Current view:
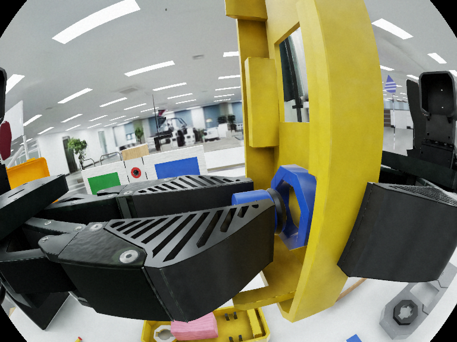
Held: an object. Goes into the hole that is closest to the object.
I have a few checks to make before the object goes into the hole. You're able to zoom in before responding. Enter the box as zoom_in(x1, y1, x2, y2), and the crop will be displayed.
zoom_in(240, 160, 350, 270)
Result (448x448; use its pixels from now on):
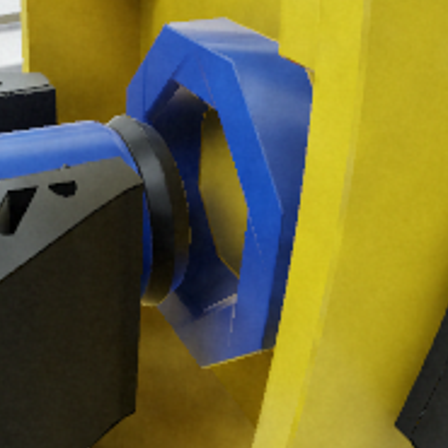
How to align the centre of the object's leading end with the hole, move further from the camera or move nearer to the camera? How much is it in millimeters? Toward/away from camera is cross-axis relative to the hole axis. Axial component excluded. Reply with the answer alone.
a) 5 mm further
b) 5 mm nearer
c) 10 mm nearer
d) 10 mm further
b
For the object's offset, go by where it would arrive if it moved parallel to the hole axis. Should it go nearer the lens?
Yes
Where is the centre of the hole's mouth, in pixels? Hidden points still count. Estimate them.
(185, 201)
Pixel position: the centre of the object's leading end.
(154, 207)
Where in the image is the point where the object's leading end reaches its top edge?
(137, 118)
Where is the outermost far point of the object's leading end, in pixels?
(125, 212)
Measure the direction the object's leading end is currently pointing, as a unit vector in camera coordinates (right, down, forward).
[0.98, -0.12, 0.13]
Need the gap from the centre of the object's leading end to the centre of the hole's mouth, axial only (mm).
2 mm
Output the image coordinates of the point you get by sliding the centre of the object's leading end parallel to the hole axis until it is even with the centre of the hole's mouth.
(169, 204)
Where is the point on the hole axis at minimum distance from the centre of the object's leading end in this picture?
(170, 204)
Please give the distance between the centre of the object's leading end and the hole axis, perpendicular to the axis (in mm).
5 mm
